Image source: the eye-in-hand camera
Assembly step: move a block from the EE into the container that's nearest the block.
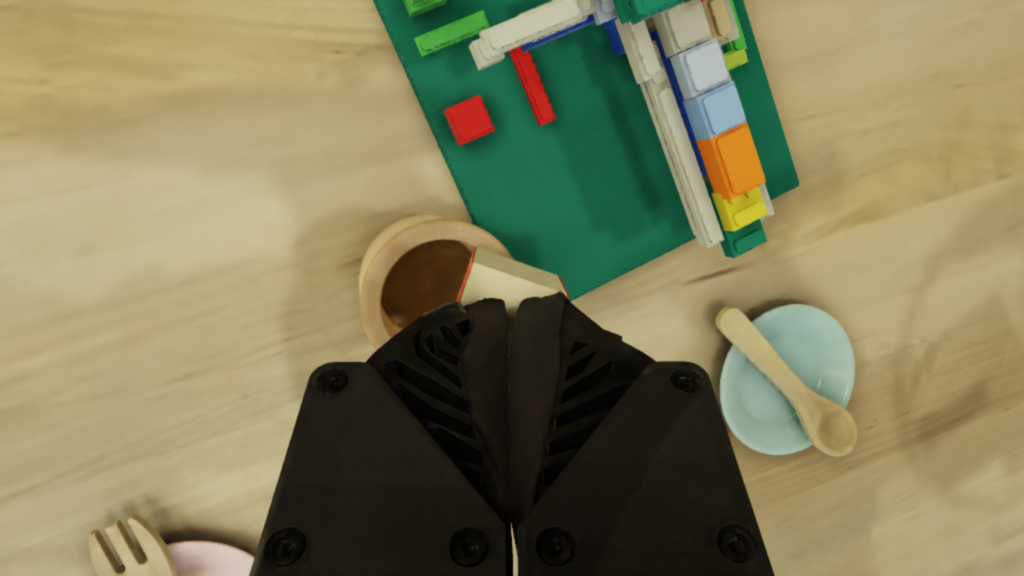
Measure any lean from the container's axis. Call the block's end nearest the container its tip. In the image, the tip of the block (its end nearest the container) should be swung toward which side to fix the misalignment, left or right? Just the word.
left

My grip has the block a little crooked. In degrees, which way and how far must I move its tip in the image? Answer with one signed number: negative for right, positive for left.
13°

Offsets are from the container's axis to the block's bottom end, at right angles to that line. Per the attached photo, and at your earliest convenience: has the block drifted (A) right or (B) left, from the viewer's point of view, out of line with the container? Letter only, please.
A

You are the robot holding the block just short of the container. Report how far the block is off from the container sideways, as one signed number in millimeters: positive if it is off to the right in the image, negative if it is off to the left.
+18.0 mm

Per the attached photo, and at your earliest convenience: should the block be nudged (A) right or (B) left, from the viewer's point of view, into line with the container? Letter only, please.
B

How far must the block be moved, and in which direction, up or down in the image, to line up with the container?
1.9 mm down

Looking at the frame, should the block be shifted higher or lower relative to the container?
Lower
